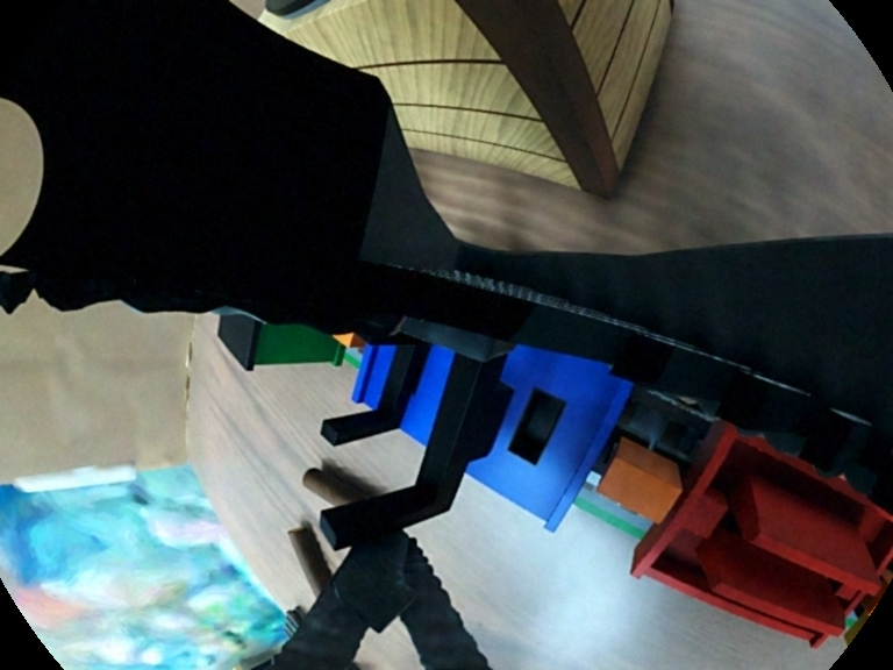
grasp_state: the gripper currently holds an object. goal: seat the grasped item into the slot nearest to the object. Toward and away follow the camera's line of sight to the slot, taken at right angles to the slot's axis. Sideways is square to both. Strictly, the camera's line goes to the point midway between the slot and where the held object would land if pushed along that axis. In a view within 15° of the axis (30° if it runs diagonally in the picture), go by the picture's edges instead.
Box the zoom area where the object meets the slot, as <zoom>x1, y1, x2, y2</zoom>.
<zoom>220, 270, 620, 670</zoom>
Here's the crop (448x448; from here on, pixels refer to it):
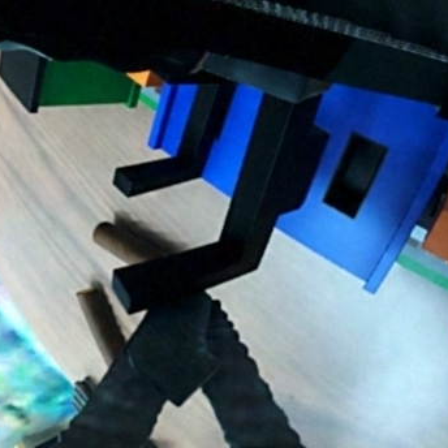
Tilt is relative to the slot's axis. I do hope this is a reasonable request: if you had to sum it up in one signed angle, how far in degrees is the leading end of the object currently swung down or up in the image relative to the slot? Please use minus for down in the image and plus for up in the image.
-8°
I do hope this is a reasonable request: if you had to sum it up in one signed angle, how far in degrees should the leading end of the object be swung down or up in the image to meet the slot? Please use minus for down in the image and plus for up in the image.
+8°
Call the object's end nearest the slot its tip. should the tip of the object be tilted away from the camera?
yes
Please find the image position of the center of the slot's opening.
(353, 176)
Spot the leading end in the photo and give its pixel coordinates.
(307, 162)
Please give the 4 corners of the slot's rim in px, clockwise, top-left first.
(353, 134), (384, 150), (353, 216), (324, 200)
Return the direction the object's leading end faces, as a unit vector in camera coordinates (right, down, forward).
[0.73, 0.02, 0.68]
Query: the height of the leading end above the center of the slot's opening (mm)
24
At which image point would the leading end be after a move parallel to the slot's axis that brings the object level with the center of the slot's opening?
(343, 147)
